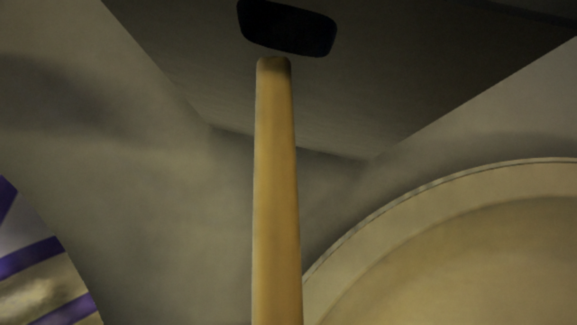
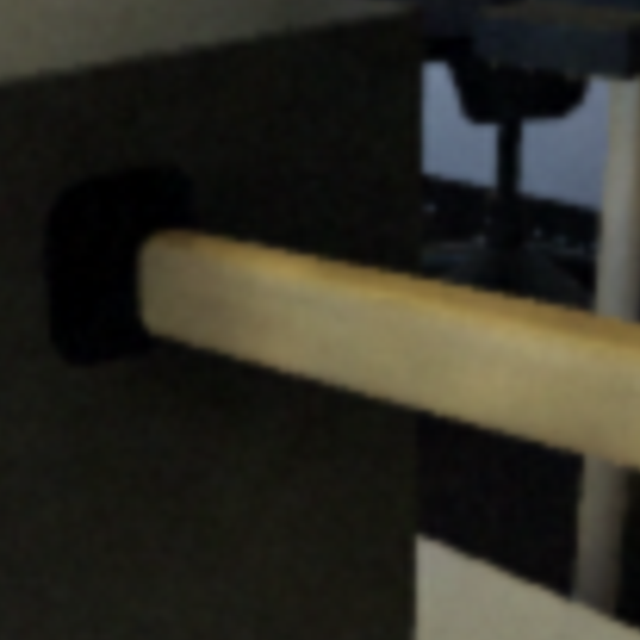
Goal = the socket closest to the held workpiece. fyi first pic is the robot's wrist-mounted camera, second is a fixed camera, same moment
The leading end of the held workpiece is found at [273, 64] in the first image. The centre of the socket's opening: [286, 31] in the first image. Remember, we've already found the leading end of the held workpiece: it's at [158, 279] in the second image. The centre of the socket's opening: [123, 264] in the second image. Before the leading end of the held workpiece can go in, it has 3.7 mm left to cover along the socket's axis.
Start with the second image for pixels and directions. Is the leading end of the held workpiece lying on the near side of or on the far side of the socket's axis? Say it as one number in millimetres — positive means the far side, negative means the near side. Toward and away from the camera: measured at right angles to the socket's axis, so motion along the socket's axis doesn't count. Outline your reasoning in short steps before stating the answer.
The second image: leading end at [158, 279], socket at [123, 264]
The first image: leading end at [273, 64], socket at [286, 31]
Let g be the gap along the axis, d the offset away from the second image's camera, and s the offset downward in the second image
s ≈ 0.0 mm
In the second image it looks 2.0 mm out along the axis: 0.61 g + 0.79 d = 2.0
In the first image it looks 3.3 mm out along the axis: 0.91 g + 0.17 d + 0.37 s = 3.3
Solving: g = 3.7 mm, d = -0.3 mm
Final answer: -0.3

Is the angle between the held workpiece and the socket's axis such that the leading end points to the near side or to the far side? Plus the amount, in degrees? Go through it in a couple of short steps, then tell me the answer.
If it were straight, the held workpiece would be seen about 39° from end-on
It's seen about 52° from end-on
Its back end leans 52 - 39 = 13° to the far side, so its leading end points to the near side
Final answer: near side, 13°

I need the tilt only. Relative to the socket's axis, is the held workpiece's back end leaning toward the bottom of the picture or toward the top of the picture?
up
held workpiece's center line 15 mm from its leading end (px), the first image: [276, 219]
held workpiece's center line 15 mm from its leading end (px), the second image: [413, 341]
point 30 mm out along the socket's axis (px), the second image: [573, 452]
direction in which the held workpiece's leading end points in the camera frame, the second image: [-0.71, -0.16, 0.69]
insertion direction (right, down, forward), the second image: [-0.52, -0.21, 0.83]
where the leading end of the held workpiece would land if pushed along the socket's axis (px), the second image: [117, 262]
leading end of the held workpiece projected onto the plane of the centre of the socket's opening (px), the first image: [282, 29]

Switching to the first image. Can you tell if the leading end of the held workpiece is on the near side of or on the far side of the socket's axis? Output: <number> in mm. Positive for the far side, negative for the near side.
-0.1

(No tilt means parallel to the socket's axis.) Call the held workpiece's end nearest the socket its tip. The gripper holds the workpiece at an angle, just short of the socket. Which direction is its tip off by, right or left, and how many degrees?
Left, 14 degrees

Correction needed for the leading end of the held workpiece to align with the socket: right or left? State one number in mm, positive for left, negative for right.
-0.4

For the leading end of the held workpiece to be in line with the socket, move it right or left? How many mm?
right, 0.4 mm
